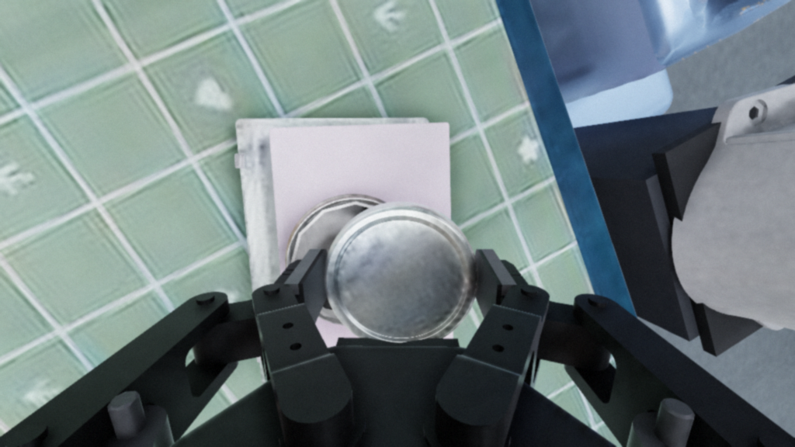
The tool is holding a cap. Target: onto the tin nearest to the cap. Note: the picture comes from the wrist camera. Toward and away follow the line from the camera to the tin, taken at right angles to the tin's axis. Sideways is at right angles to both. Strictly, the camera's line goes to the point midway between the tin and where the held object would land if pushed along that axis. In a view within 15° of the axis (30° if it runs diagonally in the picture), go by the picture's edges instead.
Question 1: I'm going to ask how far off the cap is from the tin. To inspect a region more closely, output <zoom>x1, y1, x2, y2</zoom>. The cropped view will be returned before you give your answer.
<zoom>220, 70, 580, 430</zoom>
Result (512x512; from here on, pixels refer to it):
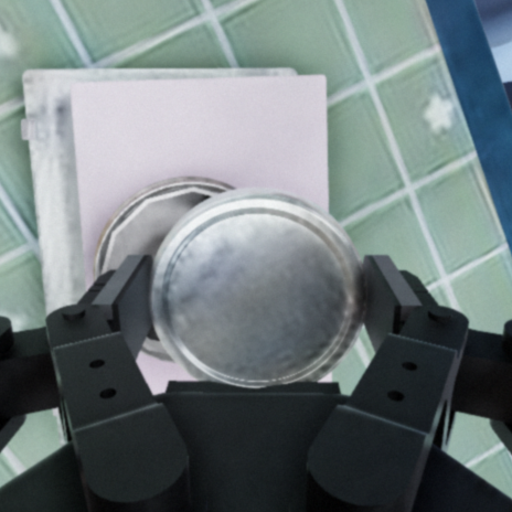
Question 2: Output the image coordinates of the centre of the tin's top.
[192, 275]
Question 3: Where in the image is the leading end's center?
[257, 290]
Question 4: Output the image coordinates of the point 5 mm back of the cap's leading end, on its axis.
[257, 296]
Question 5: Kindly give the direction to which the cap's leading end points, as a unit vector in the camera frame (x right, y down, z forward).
[0.02, -0.23, 0.97]
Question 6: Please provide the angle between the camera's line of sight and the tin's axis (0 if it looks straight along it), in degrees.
17.1°
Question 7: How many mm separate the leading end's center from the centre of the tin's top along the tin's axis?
15.3 mm
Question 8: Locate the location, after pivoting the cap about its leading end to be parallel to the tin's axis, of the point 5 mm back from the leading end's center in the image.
[261, 295]
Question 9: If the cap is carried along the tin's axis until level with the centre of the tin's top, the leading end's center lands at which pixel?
[248, 276]
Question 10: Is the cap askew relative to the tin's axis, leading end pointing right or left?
Right
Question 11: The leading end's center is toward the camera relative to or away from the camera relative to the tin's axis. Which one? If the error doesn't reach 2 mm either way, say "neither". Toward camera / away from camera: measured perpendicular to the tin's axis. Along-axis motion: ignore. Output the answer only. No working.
Away
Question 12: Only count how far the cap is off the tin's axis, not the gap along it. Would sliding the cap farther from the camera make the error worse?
Yes
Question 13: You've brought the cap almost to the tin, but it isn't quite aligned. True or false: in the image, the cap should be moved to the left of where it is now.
True
